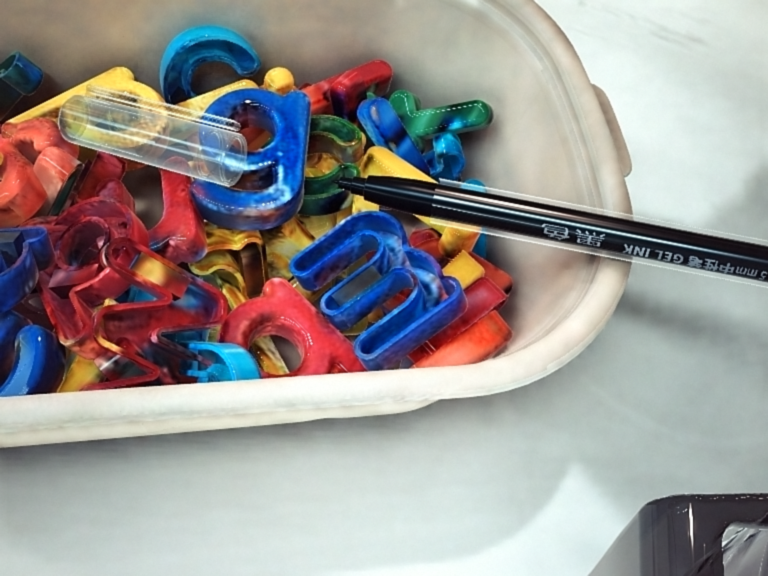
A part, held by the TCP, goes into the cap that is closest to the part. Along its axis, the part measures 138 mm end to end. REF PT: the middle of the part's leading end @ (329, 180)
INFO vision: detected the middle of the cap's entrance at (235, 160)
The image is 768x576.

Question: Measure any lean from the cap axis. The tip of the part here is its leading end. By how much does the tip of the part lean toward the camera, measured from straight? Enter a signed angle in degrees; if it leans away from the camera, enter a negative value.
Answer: 6°

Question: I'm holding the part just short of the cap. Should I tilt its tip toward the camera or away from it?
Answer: Away from the camera.

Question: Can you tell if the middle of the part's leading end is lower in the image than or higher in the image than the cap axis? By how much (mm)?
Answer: 0.8 mm higher

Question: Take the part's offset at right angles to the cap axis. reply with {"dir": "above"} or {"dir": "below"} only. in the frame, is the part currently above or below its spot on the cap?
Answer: {"dir": "above"}

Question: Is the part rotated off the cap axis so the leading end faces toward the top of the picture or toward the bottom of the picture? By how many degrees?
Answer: 4° down

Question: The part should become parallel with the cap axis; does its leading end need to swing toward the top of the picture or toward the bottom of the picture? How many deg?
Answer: 4° up

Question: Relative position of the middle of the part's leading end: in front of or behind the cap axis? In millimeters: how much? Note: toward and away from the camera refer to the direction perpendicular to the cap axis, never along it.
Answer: 2.5 mm in front

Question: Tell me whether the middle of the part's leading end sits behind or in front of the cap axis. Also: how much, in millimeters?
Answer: 2.5 mm in front

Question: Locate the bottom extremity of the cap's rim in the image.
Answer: (230, 181)

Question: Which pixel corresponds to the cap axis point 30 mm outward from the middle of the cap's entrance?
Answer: (381, 199)

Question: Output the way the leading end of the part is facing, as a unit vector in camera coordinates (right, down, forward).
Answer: [-0.97, -0.20, 0.13]

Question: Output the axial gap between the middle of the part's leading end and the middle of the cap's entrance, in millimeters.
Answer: 20.2

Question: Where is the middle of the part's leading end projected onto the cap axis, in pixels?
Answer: (332, 186)
